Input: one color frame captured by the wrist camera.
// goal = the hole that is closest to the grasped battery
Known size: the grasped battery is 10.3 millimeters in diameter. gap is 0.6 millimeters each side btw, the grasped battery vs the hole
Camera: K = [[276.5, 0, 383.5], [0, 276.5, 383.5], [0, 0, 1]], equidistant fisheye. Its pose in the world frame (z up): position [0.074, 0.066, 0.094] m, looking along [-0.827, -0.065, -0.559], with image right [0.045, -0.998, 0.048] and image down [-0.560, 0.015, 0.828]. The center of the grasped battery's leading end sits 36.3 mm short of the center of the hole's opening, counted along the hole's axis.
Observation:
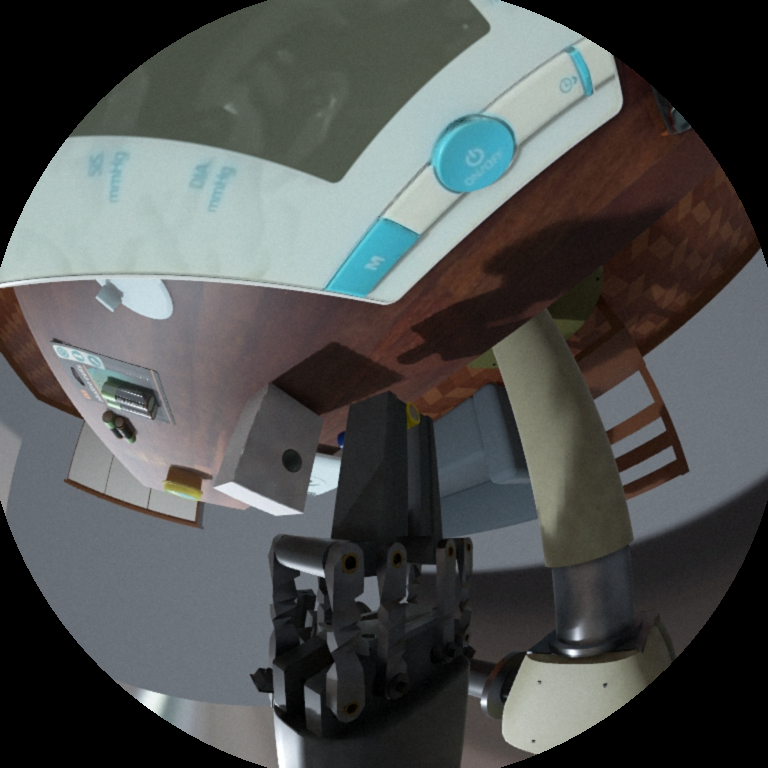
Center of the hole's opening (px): (292, 460)
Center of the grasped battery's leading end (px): (342, 442)
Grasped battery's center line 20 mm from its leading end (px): (371, 430)
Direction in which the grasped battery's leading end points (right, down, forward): [-0.78, 0.40, 0.49]
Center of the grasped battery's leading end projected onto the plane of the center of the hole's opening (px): (301, 457)
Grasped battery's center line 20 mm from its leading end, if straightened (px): (371, 431)
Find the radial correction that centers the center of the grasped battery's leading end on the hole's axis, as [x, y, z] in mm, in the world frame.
[4.8, 4.3, 3.9]
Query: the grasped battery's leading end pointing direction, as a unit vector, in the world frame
[-0.66, 0.75, 0.02]
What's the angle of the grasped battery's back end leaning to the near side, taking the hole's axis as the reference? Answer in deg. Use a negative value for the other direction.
-1
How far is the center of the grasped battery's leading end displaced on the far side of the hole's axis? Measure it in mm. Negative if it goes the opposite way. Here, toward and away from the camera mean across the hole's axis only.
7.5
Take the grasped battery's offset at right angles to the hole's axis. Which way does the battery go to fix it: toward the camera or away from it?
Toward the camera, 7.5 mm.
